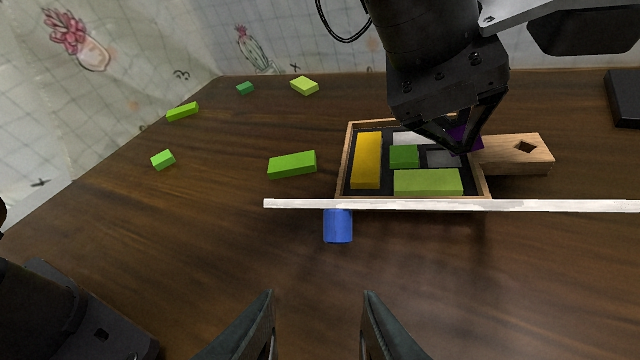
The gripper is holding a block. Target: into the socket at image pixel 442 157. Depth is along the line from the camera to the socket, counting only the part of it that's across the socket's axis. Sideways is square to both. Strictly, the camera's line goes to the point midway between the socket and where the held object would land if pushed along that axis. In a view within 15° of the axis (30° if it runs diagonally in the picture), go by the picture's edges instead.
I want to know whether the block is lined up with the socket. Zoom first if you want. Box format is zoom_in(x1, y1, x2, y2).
zoom_in(370, 80, 520, 230)
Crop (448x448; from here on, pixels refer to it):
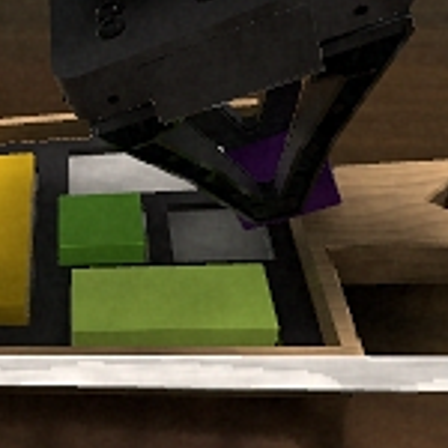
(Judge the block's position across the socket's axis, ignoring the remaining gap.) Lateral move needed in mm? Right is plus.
-16.8 mm
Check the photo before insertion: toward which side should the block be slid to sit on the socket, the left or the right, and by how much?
The left, 16.8 mm
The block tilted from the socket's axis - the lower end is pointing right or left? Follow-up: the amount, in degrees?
Right, 21°
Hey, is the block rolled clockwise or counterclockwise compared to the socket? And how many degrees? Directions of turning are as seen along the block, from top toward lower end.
Clockwise, 1°
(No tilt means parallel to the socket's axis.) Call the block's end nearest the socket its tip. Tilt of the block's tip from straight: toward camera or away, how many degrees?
Away, 14°
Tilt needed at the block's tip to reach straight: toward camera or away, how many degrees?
Toward, 14°
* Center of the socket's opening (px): (217, 229)
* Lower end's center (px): (284, 186)
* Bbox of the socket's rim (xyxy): [165, 199, 275, 262]
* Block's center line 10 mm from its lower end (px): (275, 166)
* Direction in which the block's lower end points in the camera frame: [0.60, 0.53, 0.60]
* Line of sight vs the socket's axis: 49°
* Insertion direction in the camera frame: [0.21, 0.70, 0.68]
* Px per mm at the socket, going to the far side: 2.0
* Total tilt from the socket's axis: 25°
